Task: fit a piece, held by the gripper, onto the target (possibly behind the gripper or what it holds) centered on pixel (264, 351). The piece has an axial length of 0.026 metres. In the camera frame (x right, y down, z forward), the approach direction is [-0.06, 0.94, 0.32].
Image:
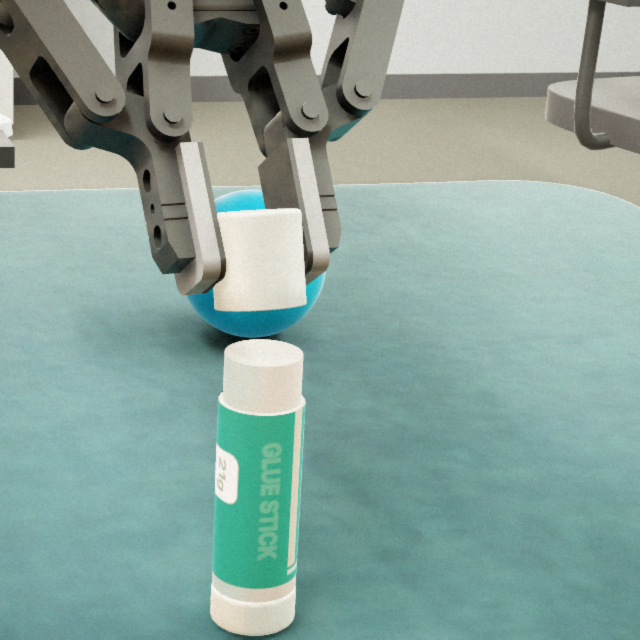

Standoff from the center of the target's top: 14.3 mm
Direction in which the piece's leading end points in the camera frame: [0.06, 0.99, 0.10]
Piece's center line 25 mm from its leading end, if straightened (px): (265, 218)
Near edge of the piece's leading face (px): (259, 311)
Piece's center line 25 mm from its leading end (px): (255, 215)
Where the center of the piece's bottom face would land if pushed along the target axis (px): (258, 355)
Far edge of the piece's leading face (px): (262, 302)
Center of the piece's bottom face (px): (260, 306)

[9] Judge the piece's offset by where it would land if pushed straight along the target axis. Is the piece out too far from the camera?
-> No

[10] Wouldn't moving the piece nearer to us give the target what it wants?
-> No

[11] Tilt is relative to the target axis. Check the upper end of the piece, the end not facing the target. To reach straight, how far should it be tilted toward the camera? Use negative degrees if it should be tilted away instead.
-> 13°

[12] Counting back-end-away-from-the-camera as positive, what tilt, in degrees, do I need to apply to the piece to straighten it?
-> -13 degrees
